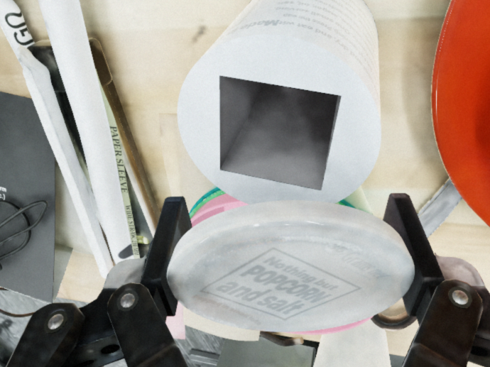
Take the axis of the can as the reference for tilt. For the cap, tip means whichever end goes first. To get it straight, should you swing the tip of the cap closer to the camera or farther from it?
farther
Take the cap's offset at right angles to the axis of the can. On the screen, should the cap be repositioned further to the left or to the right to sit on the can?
It should be repositioned further to the left.
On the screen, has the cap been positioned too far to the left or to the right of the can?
It has been positioned too far to the right.
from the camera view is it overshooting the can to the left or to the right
to the right
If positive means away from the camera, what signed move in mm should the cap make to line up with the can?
-27.7 mm
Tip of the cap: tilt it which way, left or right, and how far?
15° to the right
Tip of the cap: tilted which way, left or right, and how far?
15° to the left
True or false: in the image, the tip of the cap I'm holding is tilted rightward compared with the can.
False
